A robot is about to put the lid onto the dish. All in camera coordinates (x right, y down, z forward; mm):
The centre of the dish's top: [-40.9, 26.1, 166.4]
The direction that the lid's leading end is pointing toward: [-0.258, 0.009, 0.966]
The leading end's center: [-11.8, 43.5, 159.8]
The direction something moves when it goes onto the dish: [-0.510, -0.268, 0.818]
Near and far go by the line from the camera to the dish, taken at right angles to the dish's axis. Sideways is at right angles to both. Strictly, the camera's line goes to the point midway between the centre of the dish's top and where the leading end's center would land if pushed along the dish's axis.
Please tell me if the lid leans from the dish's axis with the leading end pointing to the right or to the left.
right
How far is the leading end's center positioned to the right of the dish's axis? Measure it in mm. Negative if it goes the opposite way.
8.8
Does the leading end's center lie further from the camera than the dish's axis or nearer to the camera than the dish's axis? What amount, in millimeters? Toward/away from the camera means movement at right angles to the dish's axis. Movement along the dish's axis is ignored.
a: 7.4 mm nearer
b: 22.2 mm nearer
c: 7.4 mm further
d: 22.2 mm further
d
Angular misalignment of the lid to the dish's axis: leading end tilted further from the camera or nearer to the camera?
further
